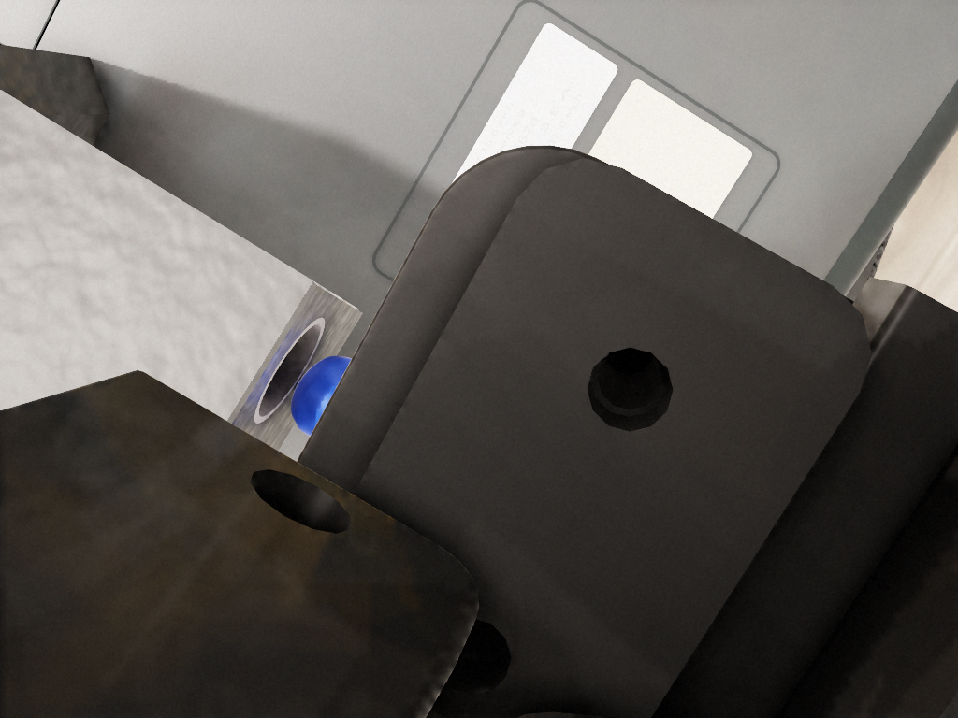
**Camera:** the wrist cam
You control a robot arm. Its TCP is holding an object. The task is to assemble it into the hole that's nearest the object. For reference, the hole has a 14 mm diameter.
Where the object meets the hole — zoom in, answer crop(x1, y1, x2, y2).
crop(250, 280, 430, 460)
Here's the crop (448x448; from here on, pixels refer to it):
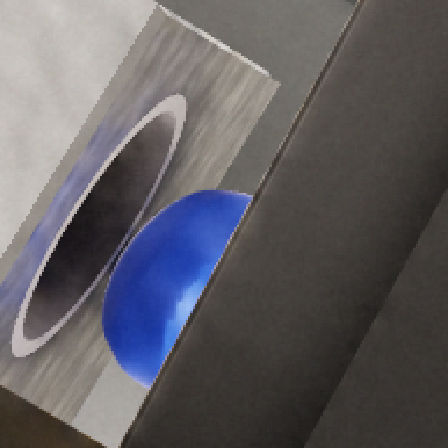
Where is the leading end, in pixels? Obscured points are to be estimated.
x=165, y=265
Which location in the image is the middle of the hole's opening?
x=100, y=226
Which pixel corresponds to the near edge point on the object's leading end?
x=121, y=234
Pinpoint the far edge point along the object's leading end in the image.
x=206, y=294
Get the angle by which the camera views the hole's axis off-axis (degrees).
78.5
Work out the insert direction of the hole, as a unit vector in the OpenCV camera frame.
[-0.85, -0.52, 0.06]
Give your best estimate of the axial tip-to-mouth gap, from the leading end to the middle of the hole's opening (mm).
3
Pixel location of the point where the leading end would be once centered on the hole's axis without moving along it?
x=144, y=253
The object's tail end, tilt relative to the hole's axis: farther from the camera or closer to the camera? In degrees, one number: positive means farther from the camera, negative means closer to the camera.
-20.5
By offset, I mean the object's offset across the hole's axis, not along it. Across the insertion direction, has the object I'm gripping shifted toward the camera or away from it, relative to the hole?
It has shifted away from the camera.
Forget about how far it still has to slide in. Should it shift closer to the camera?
Yes
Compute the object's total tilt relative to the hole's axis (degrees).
20.9
